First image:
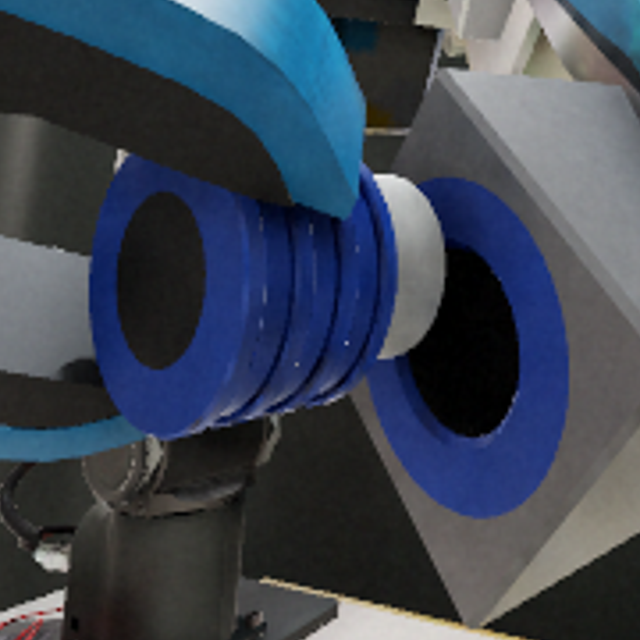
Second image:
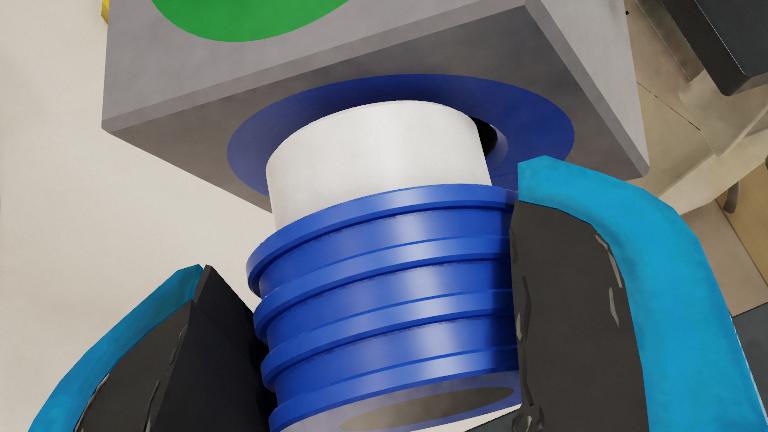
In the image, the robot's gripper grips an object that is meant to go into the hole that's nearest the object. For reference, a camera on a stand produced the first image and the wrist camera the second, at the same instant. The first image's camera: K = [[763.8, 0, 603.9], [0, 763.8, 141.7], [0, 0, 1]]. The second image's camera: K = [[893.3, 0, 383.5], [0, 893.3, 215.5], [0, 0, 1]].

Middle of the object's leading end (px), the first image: (385, 264)
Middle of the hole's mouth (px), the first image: (449, 342)
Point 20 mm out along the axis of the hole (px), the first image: (344, 367)
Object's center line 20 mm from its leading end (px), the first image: (284, 271)
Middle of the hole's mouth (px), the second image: (400, 156)
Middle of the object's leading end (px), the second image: (371, 151)
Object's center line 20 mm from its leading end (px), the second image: (398, 277)
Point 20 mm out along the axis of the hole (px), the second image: (407, 270)
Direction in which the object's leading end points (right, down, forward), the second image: [-0.20, -0.92, 0.35]
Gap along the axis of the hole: 5.9 mm
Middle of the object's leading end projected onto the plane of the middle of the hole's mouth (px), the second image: (369, 115)
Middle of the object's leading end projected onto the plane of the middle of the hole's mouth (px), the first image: (413, 261)

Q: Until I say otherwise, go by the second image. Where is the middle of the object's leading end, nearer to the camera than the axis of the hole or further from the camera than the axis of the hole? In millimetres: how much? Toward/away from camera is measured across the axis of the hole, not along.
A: Nearer, 16.5 mm

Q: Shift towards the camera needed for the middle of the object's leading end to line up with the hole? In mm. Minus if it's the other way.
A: -16.5

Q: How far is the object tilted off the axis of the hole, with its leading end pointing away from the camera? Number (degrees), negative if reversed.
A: 1

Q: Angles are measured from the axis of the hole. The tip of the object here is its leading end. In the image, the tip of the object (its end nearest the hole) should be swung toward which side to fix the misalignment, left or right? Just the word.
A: right

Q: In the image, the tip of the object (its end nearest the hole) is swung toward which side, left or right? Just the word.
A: left

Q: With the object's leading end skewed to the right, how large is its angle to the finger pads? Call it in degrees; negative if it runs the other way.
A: -1
